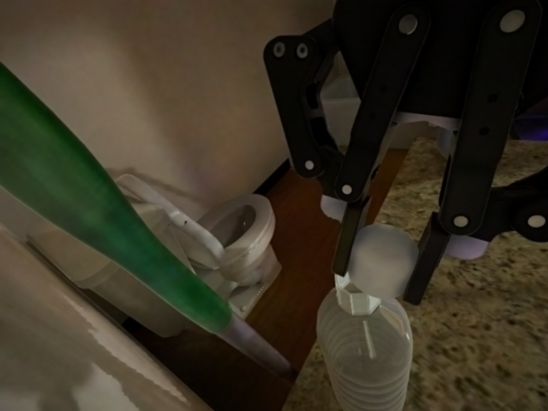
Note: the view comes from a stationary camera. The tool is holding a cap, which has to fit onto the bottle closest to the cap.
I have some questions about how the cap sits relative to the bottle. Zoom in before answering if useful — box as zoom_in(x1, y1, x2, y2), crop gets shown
zoom_in(270, 200, 440, 370)
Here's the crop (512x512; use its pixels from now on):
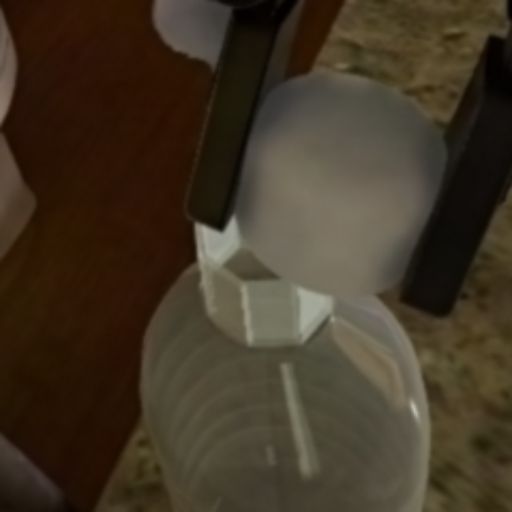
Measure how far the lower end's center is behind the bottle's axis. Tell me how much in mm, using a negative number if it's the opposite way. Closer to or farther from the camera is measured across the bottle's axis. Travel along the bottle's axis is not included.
-0.9
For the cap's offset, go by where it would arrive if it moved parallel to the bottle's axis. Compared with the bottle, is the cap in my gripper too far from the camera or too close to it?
It's too close to the camera.
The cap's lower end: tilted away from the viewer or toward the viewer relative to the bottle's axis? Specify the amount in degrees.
Away, 1°
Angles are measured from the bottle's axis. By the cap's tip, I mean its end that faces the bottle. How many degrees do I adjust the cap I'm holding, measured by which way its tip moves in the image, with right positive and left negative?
11°
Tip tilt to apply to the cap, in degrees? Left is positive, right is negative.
-11°
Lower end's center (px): [323, 218]
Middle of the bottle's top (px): [259, 231]
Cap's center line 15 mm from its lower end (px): [341, 160]
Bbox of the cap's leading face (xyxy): [233, 150, 418, 298]
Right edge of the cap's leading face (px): [418, 230]
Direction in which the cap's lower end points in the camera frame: [0.07, 0.75, 0.65]
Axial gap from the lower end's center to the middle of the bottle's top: 5.2 mm
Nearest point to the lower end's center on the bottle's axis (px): [257, 212]
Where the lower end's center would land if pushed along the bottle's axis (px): [323, 237]
